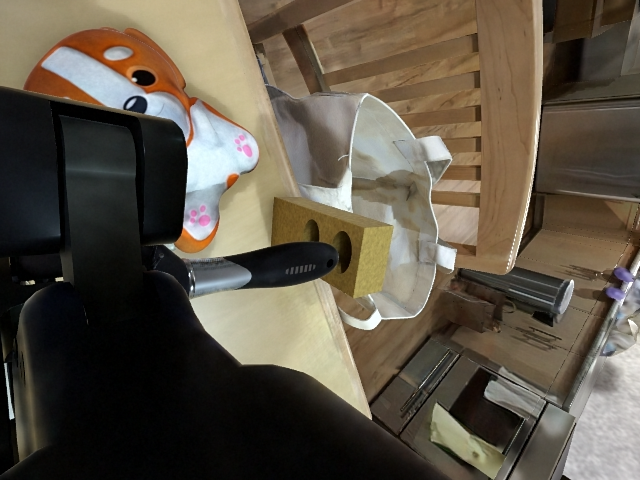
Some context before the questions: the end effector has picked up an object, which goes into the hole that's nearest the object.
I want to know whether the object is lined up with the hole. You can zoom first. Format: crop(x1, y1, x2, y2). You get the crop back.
crop(170, 150, 400, 380)
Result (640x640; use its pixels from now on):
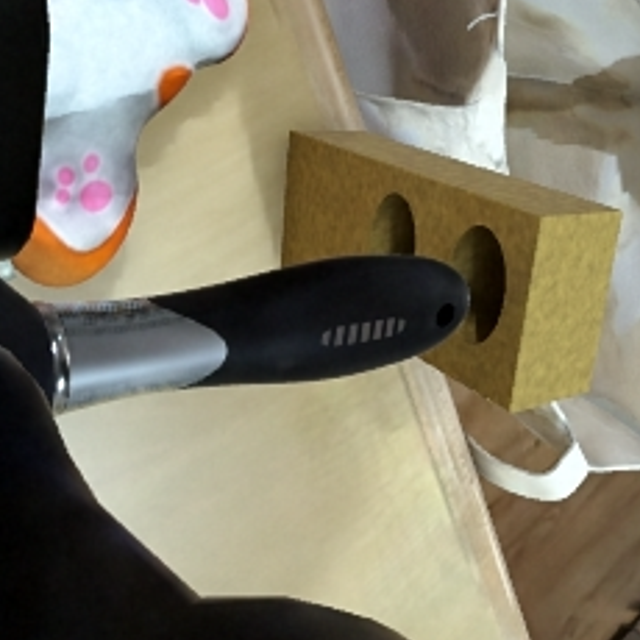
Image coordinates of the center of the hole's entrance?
(475, 285)
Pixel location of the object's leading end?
(465, 299)
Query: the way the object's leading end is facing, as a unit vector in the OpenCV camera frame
[0.75, -0.08, 0.65]
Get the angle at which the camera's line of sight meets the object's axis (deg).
46 deg
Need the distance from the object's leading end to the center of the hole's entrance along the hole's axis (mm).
6 mm
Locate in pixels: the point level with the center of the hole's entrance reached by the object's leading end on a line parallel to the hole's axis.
(482, 296)
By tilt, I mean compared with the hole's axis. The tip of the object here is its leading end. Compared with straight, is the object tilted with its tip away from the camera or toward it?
It's tilted with its tip away from the camera.
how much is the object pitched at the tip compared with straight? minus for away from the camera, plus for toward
-2°
